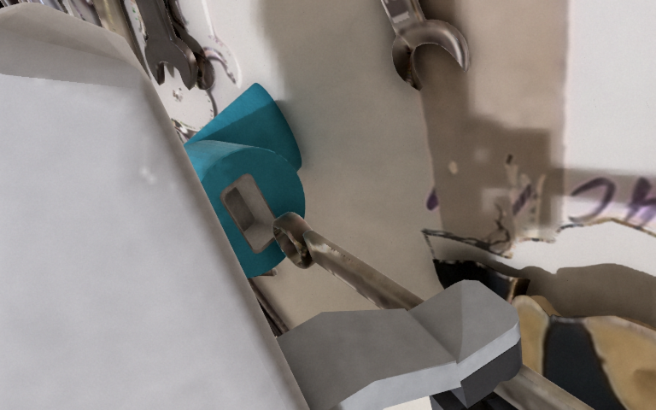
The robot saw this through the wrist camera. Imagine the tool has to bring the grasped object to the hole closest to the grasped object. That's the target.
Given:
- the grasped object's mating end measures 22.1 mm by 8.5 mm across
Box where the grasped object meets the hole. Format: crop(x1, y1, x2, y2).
crop(140, 70, 430, 360)
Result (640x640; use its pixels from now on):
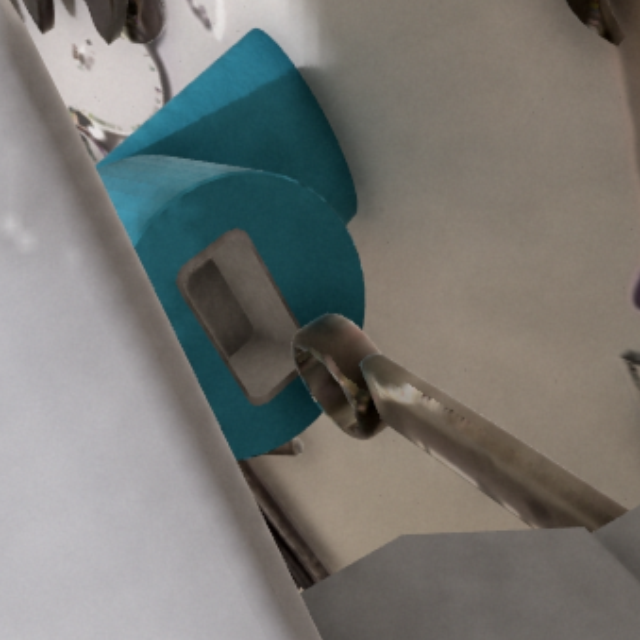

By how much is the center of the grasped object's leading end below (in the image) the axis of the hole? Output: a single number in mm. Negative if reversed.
2.2

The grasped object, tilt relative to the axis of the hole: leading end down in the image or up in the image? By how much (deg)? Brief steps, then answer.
Leading end at (312,356)
50 mm back along its center line: (490,469)
If it were straight, that would be at (508,429)
The difference has a component of 43.9 px down in the image
At about 7.06 px/mm, that's 43.9 / 7.06 = 6.2 mm
Its back end leans asin(6.2 / 50) = 7° that way, so its leading end points up in the image
So: 7° up

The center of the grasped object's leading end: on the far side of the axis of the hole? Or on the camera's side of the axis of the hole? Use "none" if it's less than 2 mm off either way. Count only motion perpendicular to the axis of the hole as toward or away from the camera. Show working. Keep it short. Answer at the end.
Leading end at (312,356), hole at (248,319)
Gap along the axis ≈ 2.3 mm
Pushed straight in, it lands at (305,353)
Its miss has a component of 65.8 px away from the camera
Scale that way ≈ 4.76 px/mm
Offset = 65.8 / 4.76 = 13.8 mm
So: far side

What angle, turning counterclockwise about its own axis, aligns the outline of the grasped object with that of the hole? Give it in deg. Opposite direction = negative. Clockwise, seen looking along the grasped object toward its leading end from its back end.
4

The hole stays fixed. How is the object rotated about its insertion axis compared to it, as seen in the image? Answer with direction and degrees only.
clockwise 4 degrees

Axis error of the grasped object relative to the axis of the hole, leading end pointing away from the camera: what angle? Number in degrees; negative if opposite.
0

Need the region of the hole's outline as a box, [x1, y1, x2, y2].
[177, 230, 312, 404]

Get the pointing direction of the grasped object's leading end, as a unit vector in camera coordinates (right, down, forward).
[-0.58, -0.28, 0.77]

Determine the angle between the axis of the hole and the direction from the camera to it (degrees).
33
